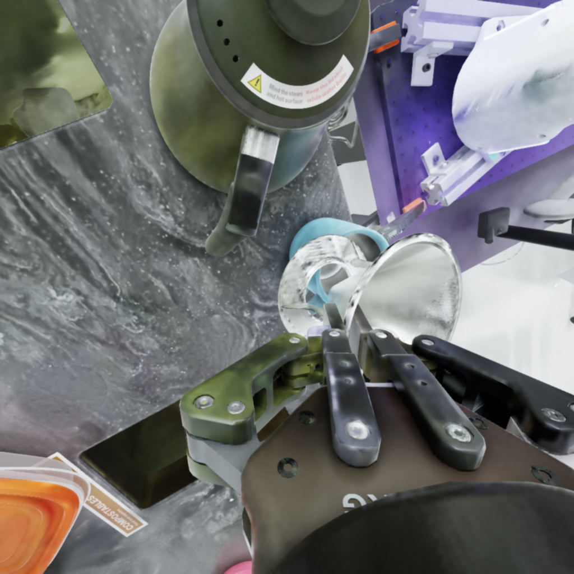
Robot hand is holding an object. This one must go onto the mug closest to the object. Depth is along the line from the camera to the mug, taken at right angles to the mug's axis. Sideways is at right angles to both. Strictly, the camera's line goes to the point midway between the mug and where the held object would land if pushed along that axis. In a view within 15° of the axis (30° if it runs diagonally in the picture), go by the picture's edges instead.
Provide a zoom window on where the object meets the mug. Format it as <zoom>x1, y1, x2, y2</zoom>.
<zoom>230, 100, 550, 420</zoom>
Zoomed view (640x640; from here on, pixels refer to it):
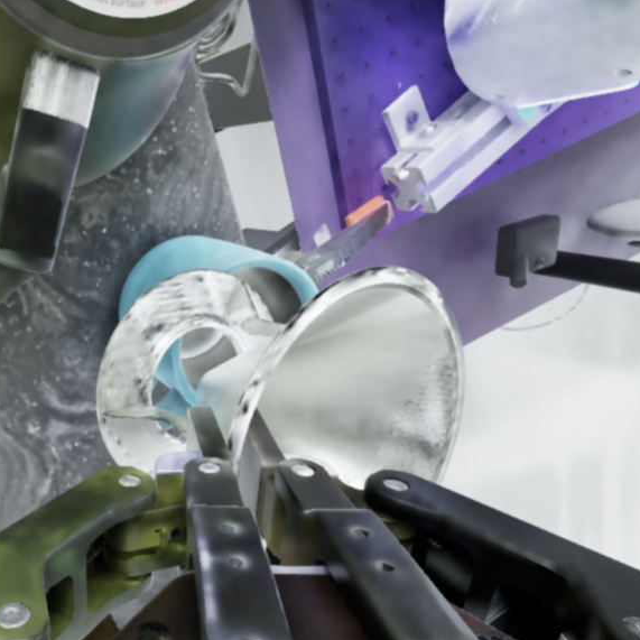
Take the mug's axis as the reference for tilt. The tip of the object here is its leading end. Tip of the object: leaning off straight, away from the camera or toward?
Toward
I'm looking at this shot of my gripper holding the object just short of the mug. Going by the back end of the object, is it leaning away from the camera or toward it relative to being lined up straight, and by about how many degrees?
Away from the camera, 9°
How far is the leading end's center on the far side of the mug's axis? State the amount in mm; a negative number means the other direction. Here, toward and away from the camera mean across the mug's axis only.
-25
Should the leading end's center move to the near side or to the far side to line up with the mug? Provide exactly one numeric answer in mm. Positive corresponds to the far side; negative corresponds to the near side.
25
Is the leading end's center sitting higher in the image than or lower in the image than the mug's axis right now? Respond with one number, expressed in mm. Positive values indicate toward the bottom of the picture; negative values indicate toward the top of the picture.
29
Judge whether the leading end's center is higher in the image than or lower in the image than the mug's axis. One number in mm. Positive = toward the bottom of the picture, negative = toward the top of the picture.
29
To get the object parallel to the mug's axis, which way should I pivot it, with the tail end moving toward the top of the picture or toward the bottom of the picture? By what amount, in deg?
Down, 10°
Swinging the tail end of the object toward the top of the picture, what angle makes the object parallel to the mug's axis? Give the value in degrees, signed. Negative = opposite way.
-10
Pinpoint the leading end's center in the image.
[195, 383]
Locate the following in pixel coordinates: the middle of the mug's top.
[252, 343]
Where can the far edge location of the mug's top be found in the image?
[308, 381]
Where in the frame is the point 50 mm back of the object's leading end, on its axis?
[282, 417]
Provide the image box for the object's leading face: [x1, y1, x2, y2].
[96, 269, 277, 488]
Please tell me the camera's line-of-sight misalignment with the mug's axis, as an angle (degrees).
35°
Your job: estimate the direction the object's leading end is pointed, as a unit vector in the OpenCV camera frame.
[-0.50, -0.23, 0.84]
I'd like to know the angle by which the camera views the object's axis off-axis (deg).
41°
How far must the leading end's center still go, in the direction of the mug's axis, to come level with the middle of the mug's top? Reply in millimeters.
16 mm
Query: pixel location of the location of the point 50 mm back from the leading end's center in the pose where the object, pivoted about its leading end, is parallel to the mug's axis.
[256, 431]
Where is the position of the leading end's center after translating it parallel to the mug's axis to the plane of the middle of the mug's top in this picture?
[180, 371]
